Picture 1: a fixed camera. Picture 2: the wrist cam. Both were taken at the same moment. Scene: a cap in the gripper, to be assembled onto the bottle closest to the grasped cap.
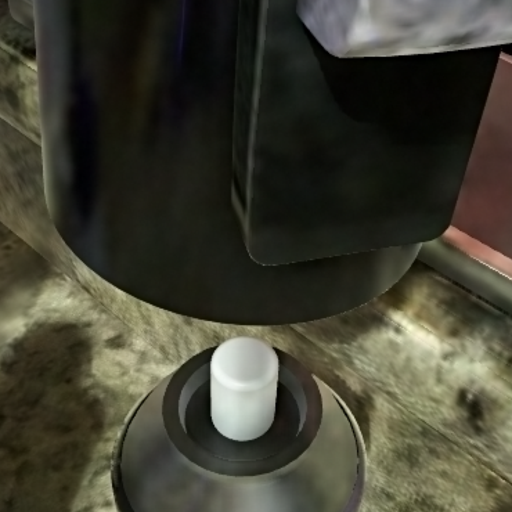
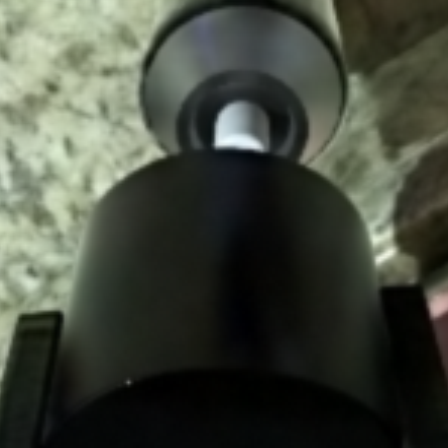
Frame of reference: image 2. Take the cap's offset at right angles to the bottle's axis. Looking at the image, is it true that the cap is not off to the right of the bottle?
Yes
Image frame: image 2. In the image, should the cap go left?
No
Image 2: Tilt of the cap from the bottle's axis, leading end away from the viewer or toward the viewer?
toward
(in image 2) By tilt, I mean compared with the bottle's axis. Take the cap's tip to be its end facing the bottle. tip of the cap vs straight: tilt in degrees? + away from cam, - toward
-5°
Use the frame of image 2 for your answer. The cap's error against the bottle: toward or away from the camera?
Toward
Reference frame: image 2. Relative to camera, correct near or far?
Far
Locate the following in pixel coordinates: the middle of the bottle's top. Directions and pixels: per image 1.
(245, 359)
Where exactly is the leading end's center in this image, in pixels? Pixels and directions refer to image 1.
(242, 185)
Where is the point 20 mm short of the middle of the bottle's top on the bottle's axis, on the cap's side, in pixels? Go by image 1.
(248, 281)
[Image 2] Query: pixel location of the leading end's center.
(225, 271)
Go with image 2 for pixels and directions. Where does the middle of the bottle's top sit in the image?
(241, 161)
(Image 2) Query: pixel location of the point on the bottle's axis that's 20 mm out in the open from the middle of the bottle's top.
(239, 211)
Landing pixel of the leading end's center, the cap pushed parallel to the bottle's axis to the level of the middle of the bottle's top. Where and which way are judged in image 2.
(231, 153)
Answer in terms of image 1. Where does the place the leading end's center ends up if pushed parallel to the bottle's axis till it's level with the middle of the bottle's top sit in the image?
(236, 370)
